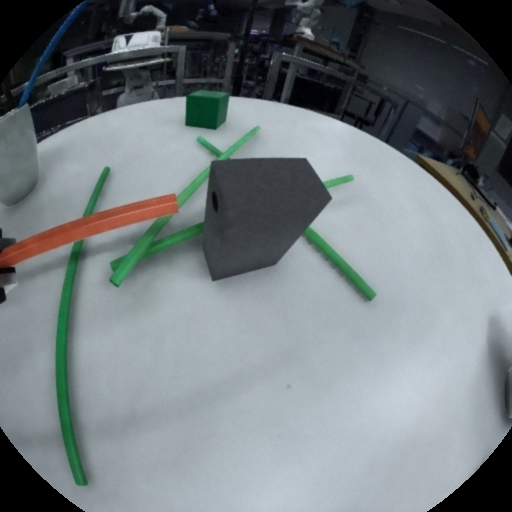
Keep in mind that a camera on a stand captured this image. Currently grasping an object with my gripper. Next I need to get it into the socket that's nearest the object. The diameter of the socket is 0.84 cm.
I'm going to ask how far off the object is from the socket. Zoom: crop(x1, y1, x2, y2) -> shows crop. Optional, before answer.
crop(90, 110, 230, 250)
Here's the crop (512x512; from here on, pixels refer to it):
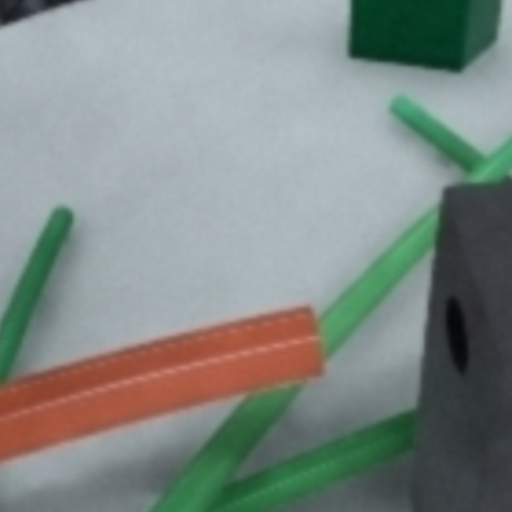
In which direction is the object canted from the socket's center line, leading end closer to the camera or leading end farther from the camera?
Farther
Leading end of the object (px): [315, 340]
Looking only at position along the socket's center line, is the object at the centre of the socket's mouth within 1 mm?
No
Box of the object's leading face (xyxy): [307, 304, 323, 376]
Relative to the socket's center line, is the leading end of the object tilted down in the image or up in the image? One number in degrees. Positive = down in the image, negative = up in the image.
-2
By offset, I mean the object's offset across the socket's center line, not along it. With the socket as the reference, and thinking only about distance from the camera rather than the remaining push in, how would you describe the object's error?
Further from the camera than the target
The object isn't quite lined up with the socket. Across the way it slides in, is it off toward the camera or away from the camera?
away
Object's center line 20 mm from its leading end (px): [126, 387]
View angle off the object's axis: 82 degrees
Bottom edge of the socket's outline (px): [462, 375]
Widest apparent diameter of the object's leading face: 73 px
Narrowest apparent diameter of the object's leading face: 10 px
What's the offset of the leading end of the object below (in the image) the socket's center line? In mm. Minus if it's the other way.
-2
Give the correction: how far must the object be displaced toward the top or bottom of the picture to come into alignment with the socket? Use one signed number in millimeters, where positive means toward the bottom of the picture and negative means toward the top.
+2 mm
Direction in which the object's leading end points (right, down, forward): [0.86, -0.27, 0.43]
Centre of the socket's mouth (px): [456, 334]
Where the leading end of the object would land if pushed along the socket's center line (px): [448, 318]
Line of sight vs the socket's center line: 77 degrees
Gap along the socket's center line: 14 mm
